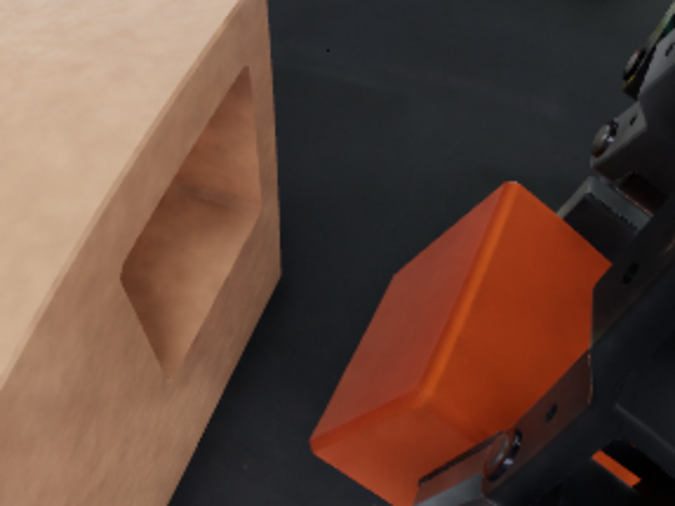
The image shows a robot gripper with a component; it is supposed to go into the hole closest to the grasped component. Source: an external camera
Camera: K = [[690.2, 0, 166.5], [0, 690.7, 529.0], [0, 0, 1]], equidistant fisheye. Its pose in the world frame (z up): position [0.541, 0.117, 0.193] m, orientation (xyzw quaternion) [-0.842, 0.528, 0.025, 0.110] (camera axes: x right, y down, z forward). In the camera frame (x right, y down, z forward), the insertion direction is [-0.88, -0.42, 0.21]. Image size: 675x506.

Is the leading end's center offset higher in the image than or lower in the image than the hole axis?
lower
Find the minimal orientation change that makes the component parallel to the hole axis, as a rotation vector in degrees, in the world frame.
[-19, 0, 4]
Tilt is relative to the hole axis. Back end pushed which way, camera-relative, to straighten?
Toward the camera.
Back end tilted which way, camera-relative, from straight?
Away from the camera.
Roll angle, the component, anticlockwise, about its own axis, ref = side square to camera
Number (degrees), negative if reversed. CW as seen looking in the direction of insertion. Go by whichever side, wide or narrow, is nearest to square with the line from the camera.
-32
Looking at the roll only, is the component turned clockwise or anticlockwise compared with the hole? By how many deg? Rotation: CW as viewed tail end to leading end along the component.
clockwise, 3°
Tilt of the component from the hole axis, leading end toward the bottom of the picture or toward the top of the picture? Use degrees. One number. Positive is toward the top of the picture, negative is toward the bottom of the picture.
12
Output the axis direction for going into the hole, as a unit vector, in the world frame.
[0.00, 1.00, 0.00]
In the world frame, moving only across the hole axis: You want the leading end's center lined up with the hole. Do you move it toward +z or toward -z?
+z
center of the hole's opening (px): (205, 233)
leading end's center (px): (403, 318)
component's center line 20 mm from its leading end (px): (483, 377)
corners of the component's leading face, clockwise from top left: (393, 273), (512, 173), (417, 394), (303, 447)
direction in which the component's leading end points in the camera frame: [-0.86, -0.50, -0.11]
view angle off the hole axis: 71°
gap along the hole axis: 41 mm
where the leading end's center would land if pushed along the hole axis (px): (205, 242)
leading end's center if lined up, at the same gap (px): (406, 309)
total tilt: 19°
